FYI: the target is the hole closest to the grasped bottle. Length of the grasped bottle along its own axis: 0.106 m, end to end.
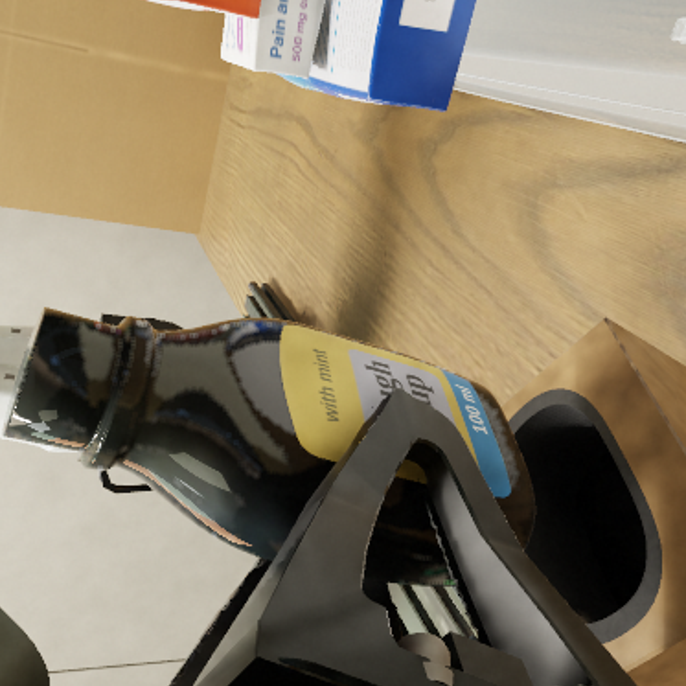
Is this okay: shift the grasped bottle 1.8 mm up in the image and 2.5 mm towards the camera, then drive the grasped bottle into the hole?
Not yet. Tilt the grasped bottle's back end 7° up in the image and 5° towards the camera, pivoting on its leading end. Then make that move, and slide it straight in.
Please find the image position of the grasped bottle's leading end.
(482, 478)
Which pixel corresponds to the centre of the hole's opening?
(566, 504)
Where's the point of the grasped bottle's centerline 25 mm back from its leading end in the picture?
(396, 458)
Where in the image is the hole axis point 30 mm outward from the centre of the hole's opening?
(483, 470)
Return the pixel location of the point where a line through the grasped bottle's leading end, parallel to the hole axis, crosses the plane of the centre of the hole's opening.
(556, 508)
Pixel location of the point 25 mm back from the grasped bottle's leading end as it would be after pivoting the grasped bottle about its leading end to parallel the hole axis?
(404, 447)
